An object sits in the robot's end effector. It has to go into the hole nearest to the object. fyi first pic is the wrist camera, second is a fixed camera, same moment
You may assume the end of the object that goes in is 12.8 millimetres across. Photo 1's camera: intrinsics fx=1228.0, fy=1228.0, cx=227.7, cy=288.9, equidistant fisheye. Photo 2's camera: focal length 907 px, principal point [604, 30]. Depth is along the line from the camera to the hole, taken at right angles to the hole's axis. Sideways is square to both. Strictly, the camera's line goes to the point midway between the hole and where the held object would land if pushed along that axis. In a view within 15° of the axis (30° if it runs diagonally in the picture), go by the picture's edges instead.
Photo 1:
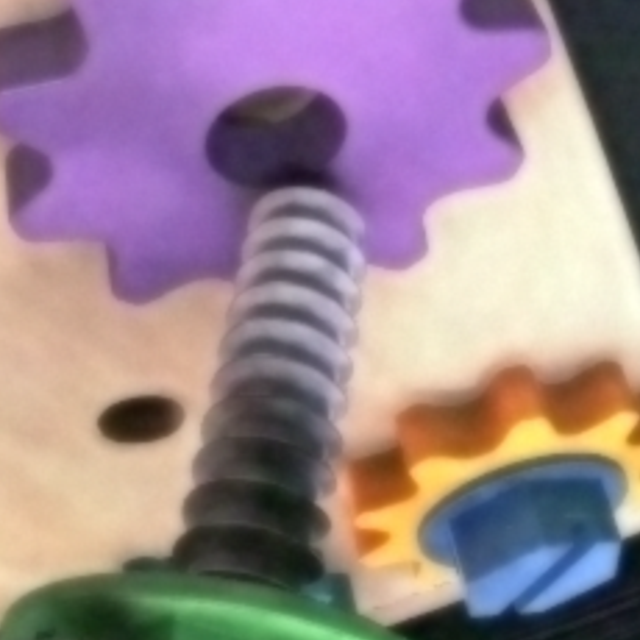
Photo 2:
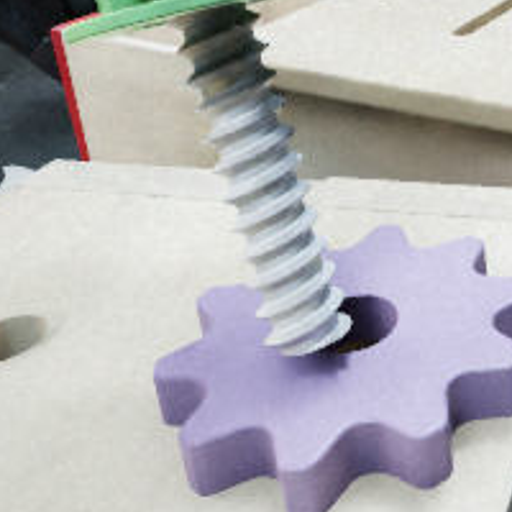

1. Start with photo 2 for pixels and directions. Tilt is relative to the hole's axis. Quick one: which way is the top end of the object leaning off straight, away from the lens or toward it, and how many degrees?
Away from the lens, 18°

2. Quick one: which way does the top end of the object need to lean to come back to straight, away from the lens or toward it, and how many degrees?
Toward the lens, 18°

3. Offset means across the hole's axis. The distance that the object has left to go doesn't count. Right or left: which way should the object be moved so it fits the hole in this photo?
right

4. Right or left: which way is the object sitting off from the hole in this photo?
left

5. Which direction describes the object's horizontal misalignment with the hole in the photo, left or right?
Left

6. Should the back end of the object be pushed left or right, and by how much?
Right, 7°

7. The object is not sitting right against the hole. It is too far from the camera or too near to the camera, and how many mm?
Too near to the camera, by 6 mm.

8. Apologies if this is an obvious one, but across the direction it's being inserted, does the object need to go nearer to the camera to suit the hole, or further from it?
further
